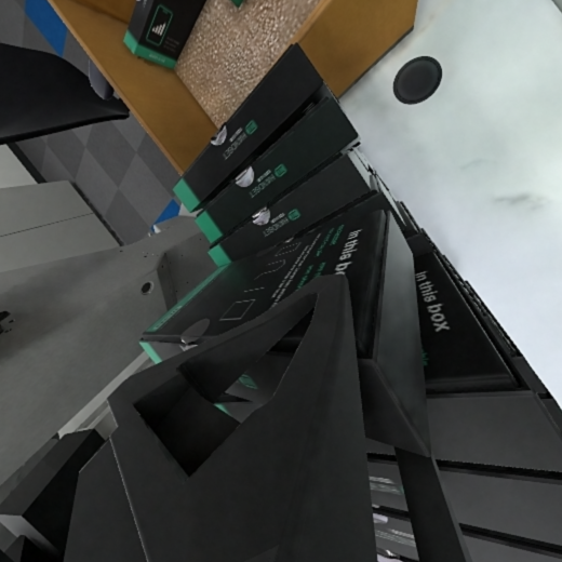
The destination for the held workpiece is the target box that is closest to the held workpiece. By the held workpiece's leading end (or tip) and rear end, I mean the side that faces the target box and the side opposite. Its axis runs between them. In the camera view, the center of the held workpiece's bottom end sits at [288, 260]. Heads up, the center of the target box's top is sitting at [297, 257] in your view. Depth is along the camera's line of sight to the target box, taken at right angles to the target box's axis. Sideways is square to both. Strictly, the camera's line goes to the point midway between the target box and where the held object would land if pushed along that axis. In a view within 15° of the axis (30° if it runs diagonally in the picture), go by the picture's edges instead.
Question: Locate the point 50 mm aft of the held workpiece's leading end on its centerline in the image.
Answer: [262, 297]
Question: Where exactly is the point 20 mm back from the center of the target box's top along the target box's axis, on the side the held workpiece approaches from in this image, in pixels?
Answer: [291, 267]
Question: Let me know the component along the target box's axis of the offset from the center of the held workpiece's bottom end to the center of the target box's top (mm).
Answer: 16.1 mm
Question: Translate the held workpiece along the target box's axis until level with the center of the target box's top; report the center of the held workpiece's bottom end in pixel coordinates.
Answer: [293, 253]
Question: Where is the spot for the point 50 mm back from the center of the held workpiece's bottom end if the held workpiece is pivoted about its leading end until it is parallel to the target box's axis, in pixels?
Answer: [267, 293]
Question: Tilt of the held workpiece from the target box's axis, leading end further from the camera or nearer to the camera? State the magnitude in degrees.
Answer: Nearer, 8.7°
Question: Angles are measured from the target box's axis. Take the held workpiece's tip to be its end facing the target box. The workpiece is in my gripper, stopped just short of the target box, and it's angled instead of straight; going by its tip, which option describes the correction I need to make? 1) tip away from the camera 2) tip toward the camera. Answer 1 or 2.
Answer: 1
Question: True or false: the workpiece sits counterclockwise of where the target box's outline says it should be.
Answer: False.
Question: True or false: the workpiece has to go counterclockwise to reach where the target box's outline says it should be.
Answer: True.
